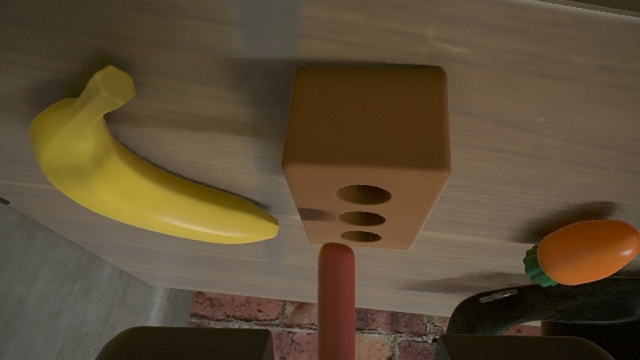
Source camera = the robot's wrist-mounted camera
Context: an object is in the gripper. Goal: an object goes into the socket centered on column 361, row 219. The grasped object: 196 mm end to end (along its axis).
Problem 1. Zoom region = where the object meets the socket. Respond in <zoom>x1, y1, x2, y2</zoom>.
<zoom>250, 160, 450, 360</zoom>
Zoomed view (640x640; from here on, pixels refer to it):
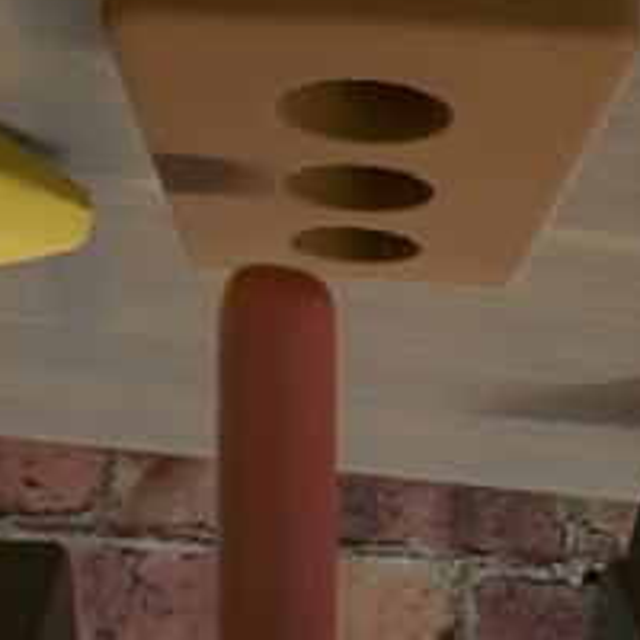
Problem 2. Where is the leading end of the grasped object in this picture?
[276, 269]
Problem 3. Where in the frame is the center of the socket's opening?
[356, 189]
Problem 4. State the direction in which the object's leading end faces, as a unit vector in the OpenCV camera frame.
[0.10, -0.90, 0.43]
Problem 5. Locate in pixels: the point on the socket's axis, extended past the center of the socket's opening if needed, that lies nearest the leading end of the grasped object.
[352, 277]
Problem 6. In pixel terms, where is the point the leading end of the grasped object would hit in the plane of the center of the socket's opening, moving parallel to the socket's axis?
[283, 180]
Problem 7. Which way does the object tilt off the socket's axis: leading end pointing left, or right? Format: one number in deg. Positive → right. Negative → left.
+1
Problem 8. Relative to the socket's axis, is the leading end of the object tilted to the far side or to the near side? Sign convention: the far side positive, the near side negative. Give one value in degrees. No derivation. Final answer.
+2
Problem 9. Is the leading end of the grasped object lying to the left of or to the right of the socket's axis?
Left
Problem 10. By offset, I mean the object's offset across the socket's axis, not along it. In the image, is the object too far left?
Yes
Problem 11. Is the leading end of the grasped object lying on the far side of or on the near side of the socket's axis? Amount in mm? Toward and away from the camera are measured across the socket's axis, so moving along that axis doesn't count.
1.6 mm to the near side
